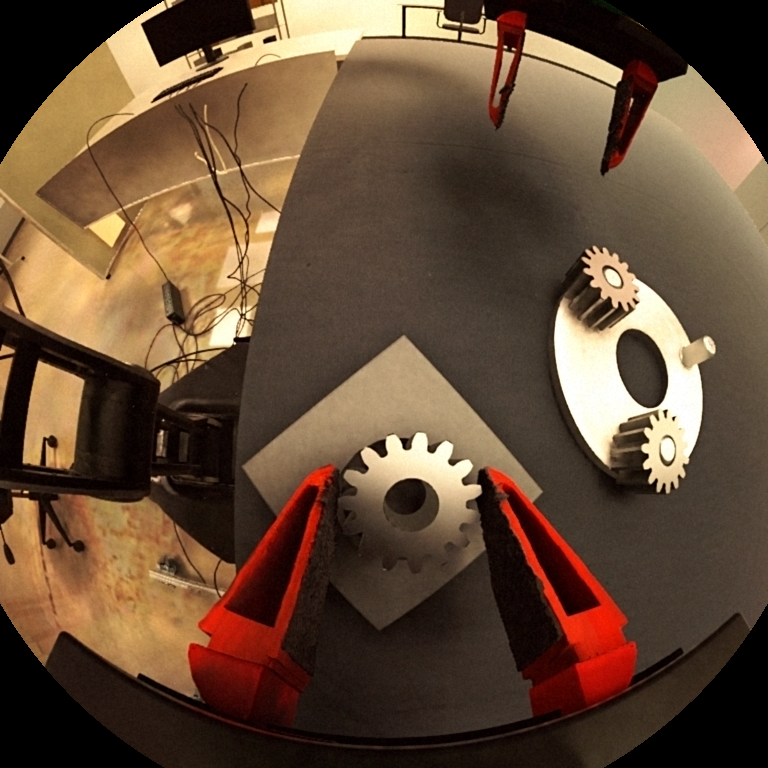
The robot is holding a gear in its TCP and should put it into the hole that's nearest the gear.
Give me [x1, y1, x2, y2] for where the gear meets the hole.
[270, 350, 530, 610]
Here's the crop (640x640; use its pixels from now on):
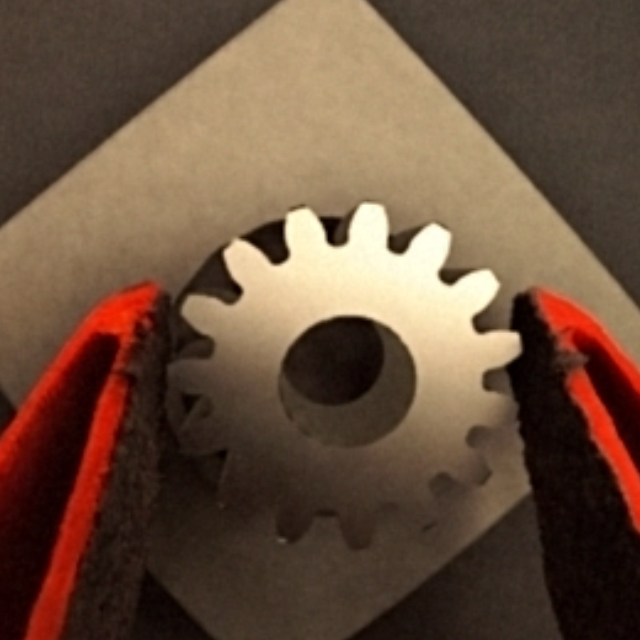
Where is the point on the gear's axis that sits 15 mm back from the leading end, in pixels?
(341, 369)
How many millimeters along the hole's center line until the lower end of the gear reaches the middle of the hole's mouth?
Can't tell exactly when looking along the axis: about 0 to 8 mm. A look from the side would help.
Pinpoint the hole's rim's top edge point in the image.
(314, 215)
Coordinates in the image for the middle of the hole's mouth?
(315, 370)
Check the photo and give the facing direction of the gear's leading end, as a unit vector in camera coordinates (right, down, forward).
[0.00, 0.24, 0.97]
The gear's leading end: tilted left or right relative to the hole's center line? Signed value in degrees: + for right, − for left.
-1
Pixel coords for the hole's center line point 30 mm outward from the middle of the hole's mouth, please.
(322, 399)
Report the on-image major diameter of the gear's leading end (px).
284
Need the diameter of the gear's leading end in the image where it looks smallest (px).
274
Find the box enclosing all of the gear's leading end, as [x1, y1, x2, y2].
[189, 215, 471, 490]
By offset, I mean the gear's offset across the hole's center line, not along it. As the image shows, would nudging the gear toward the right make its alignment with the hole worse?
Yes
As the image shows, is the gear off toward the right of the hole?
Yes
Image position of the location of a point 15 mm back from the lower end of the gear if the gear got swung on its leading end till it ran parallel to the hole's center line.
(338, 366)
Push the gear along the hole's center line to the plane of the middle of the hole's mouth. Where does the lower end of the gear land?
(332, 354)
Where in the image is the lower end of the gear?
(332, 355)
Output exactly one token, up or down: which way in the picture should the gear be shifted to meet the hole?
down
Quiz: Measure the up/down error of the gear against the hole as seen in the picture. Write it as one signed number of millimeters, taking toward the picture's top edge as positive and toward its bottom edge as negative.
+2.4 mm
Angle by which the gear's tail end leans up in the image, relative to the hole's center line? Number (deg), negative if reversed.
-2
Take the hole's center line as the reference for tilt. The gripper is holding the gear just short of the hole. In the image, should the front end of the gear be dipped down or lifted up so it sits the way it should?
down
